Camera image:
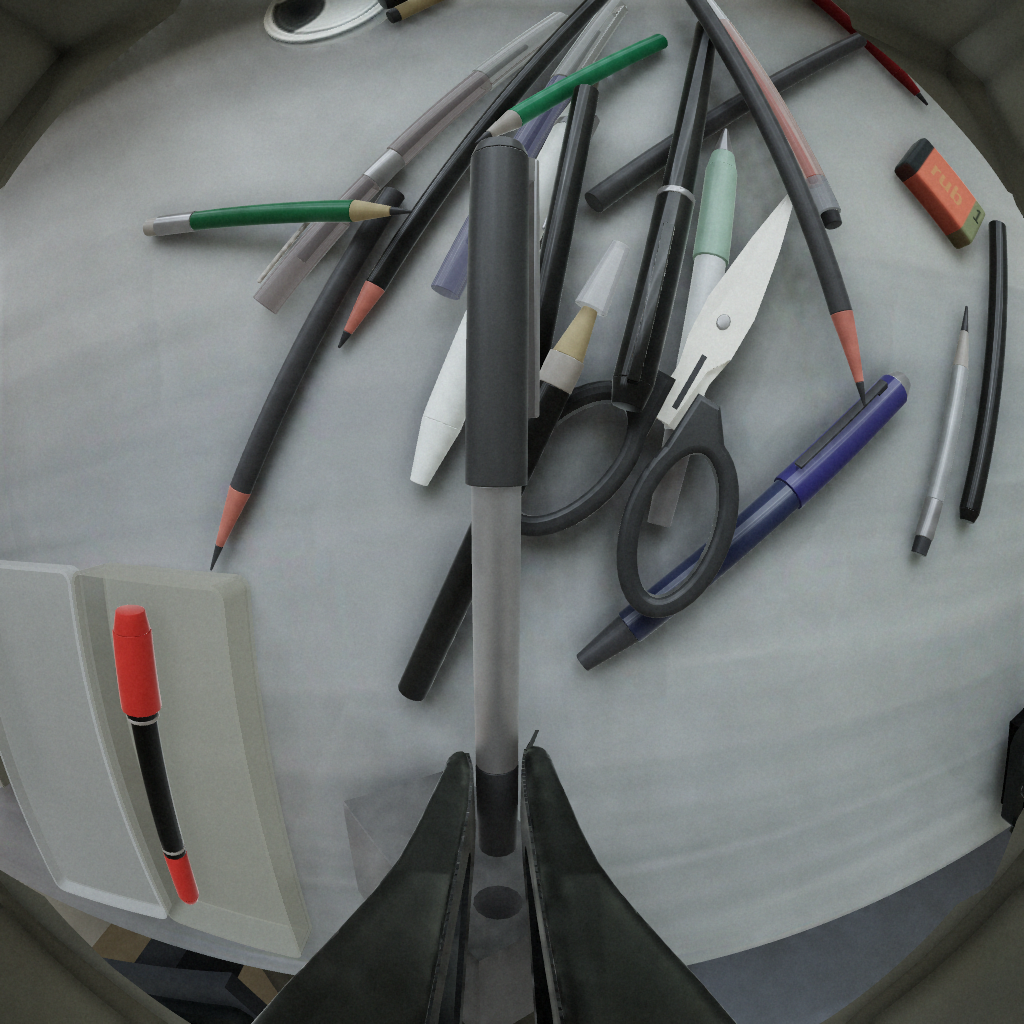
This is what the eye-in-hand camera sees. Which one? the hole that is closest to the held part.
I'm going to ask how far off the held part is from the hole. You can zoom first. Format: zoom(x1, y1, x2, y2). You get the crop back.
zoom(390, 730, 630, 970)
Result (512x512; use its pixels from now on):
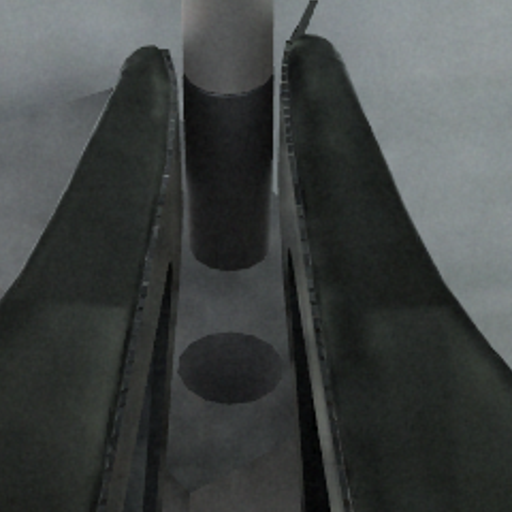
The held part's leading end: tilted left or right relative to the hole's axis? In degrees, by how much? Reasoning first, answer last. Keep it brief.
Leading end at (230, 244)
20 mm back along its center line: (228, 99)
If it were straight, that would be at (232, 92)
The difference has a component of 3.2 px left
At about 10.66 px/mm, that's 3.2 / 10.66 = 0.3 mm
Its rear end leans asin(0.3 / 20) = 1° that way, so its leading end points right
Answer: right, 1°
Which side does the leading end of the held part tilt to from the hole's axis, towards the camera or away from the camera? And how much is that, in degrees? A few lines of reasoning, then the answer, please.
If it were straight, the held part would be seen about 48° from end-on
It's seen about 45° from end-on
Its rear end leans 48 - 45 = 3° towards the camera, so its leading end points away from the camera
Answer: away, 3°
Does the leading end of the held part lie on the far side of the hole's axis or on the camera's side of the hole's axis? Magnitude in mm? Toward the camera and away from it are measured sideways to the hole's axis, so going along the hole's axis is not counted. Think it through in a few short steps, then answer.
Leading end at (230, 244), hole at (230, 367)
Gap along the axis ≈ 15.8 mm
Pushed straight in, it lands at (229, 342)
Its miss has a component of 24.7 px away from the camera
Scale that way ≈ 6.25 px/mm
Offset = 24.7 / 6.25 = 4.0 mm
Answer: far side, 4.0 mm
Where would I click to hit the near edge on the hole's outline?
(230, 404)
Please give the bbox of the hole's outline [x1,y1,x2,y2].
[178, 332, 283, 403]
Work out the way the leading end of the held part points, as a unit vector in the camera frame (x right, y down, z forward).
[-0.01, 0.99, 0.15]
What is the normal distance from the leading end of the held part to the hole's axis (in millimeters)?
4.0 mm
